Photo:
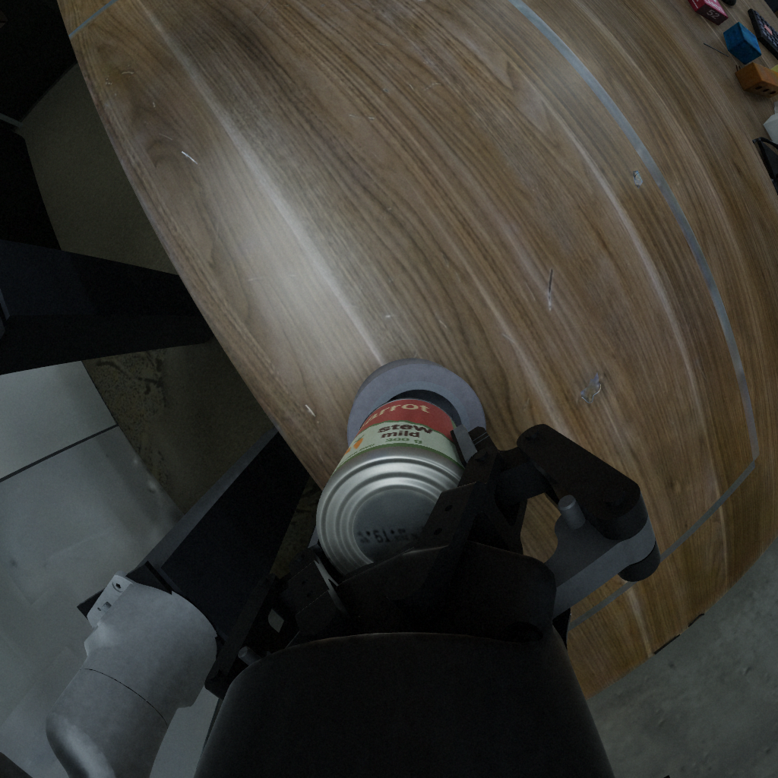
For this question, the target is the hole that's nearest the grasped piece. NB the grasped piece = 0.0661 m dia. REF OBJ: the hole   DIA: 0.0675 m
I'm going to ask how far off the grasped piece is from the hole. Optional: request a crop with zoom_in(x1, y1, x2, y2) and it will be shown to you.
zoom_in(240, 300, 510, 570)
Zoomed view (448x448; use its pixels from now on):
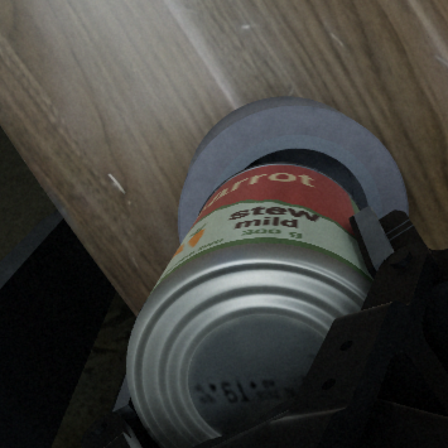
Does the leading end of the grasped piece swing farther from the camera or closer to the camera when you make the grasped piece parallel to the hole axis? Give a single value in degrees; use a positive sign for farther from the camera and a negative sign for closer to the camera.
-3
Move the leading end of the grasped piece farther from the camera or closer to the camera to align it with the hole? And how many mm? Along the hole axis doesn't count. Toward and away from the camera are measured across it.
Farther, 6.9 mm
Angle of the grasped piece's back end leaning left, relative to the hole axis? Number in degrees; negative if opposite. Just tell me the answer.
6
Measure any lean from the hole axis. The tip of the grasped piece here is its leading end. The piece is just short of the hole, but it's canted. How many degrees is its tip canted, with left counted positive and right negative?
-6°
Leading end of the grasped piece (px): (280, 249)
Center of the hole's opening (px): (295, 223)
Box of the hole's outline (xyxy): [219, 148, 369, 293]
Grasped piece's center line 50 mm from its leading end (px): (275, 300)
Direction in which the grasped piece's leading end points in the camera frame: [0.08, -0.15, 0.99]
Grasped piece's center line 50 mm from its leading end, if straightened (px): (295, 302)
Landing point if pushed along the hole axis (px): (271, 215)
